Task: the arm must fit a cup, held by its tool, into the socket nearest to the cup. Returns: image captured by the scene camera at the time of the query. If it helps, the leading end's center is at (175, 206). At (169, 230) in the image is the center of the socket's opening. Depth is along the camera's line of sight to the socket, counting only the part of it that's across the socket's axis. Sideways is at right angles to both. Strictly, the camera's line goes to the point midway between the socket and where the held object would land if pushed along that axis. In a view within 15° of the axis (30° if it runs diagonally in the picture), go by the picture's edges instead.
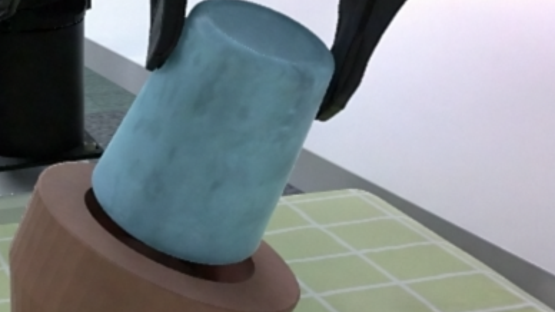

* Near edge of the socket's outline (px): (154, 261)
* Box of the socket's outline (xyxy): [84, 184, 254, 283]
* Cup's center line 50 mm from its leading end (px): (228, 106)
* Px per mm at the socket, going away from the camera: 0.8
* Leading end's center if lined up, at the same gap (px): (178, 214)
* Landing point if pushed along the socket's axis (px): (167, 222)

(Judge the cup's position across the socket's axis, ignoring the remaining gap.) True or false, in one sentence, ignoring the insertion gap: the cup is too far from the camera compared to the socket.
True, it is too far from the camera.

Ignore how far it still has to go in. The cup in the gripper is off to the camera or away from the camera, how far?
Away from the camera, 8 mm.

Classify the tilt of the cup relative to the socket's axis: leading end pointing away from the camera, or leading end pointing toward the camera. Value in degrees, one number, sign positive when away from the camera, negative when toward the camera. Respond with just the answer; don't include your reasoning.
12

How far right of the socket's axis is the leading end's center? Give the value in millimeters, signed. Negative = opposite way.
-2

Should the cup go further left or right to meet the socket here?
right
